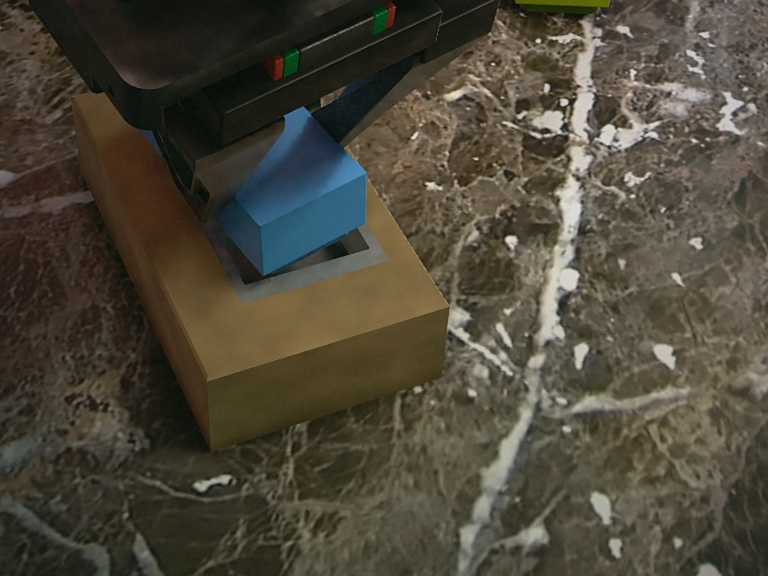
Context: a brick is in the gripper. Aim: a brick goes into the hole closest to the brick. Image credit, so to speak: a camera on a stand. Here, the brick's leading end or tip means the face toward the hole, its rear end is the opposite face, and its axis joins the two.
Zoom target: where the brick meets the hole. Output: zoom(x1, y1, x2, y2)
zoom(0, 30, 400, 430)
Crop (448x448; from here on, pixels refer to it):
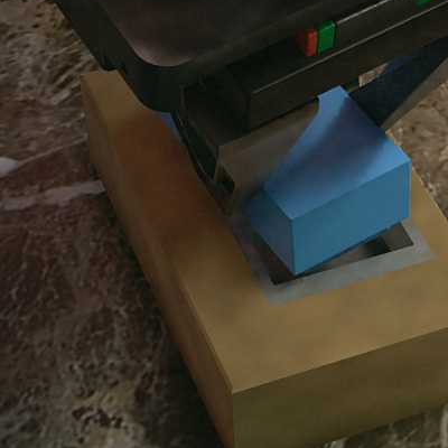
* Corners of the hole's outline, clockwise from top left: (177, 102), (307, 70), (414, 245), (274, 285)

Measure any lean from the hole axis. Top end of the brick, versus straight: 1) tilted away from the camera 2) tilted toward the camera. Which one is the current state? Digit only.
2

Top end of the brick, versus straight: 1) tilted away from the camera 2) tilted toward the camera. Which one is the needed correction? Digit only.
1

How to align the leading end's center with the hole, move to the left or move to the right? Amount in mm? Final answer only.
3.0 mm right

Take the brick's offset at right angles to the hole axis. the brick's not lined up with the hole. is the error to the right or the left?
to the left
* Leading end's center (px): (279, 175)
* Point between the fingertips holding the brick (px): (285, 155)
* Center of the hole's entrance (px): (291, 171)

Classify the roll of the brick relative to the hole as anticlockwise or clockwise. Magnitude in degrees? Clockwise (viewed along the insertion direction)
11 degrees anticlockwise

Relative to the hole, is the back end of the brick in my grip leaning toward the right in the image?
No

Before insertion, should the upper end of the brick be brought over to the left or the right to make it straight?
right
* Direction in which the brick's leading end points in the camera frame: [-0.02, 0.63, 0.78]
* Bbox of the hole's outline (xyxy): [177, 70, 414, 285]

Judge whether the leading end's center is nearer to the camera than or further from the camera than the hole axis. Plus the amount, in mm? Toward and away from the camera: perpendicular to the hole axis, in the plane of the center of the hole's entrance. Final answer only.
3.3 mm nearer

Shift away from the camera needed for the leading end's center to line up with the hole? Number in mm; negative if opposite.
3.3
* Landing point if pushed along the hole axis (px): (279, 181)

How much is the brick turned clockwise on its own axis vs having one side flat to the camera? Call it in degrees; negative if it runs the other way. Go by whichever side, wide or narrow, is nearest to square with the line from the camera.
-29
